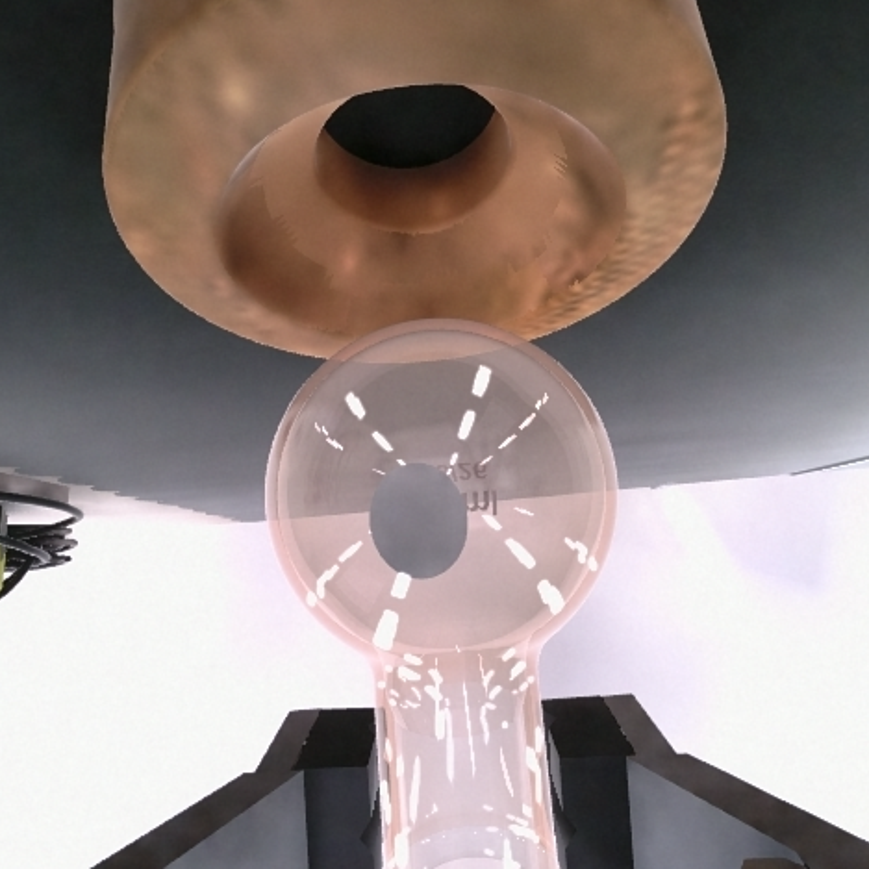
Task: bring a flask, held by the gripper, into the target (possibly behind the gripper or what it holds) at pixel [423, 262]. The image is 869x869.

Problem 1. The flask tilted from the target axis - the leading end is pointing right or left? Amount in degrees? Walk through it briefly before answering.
Leading end at (427, 327)
50 mm back along its center line: (454, 659)
If it were straight, that would be at (460, 672)
The difference has a component of 4.9 px left
At about 7.21 px/mm, that's 4.9 / 7.21 = 0.7 mm
Its back end leans asin(0.7 / 50) = 1° that way, so its leading end points right
So: Right, 1°

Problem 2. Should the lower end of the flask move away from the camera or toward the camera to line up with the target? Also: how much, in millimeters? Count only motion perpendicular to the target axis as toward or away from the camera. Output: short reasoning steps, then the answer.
Leading end at (427, 327), target at (423, 262)
Gap along the axis ≈ 6.7 mm
Pushed straight in, it lands at (423, 289)
Its miss has a component of 27.0 px away from the camera
Scale that way ≈ 3.5 px/mm
Offset = 27.0 / 3.5 = 7.7 mm
So: Toward, 7.7 mm

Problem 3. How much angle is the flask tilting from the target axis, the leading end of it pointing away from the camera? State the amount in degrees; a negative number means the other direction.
-7

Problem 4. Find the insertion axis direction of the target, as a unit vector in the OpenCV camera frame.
[-0.09, -0.96, 0.26]

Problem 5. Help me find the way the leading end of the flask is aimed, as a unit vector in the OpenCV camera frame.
[-0.08, -0.99, 0.13]
